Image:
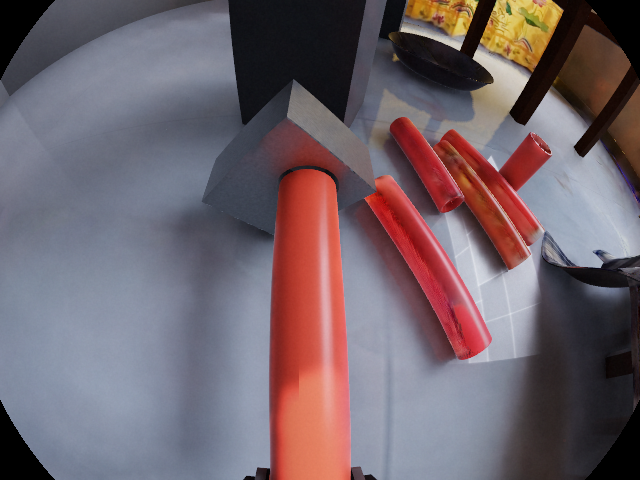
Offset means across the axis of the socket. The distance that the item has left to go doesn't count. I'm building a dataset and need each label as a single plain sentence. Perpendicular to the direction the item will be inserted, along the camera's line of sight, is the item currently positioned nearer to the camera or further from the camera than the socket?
It is positioned nearer to the camera.
